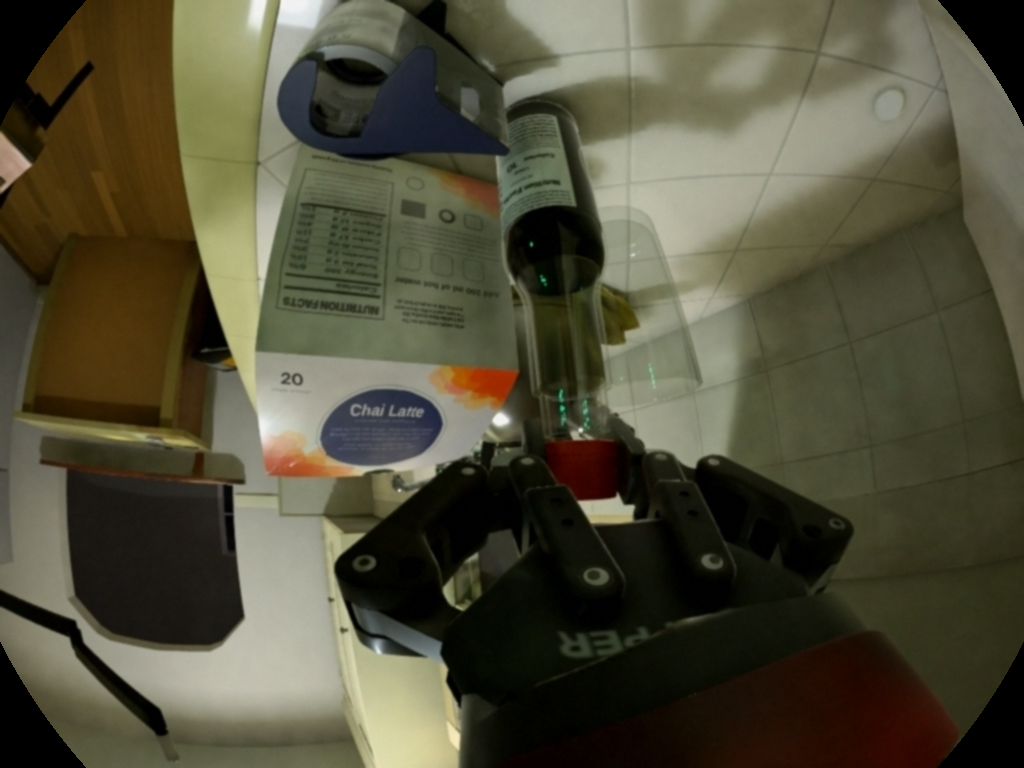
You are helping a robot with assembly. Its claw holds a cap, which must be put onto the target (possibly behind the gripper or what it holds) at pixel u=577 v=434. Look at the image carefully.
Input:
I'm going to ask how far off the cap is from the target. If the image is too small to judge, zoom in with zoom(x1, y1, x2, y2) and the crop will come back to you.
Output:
zoom(510, 390, 630, 510)
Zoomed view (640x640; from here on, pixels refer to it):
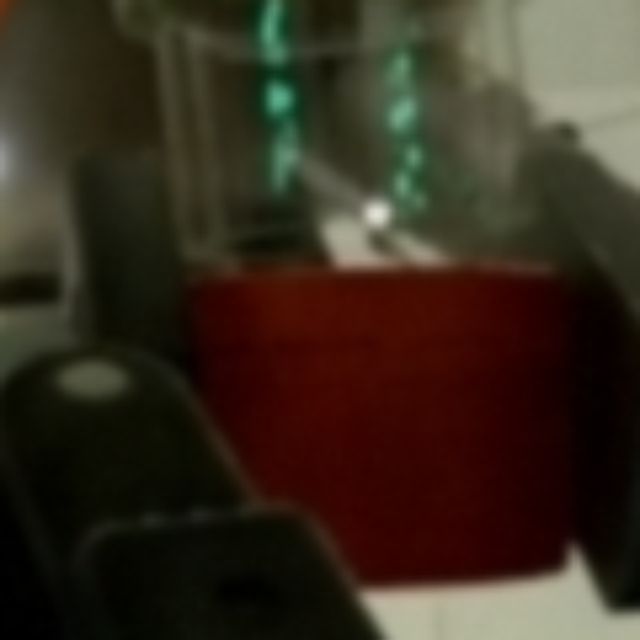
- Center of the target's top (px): (357, 236)
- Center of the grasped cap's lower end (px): (358, 284)
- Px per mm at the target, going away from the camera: 1.5
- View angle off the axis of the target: 84 deg
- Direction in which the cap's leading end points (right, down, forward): [0.00, -0.97, 0.23]
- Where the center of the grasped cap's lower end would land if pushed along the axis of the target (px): (355, 250)
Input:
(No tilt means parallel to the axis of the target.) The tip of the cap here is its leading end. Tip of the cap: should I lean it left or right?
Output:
Left.
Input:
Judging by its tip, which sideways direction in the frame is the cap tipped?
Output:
Right
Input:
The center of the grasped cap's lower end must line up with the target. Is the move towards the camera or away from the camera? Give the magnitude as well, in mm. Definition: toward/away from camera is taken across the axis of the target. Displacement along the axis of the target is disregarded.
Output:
Unclear from this view: probably between 21.0 mm towards and 5.0 mm towards. A closer look or another angle would help.
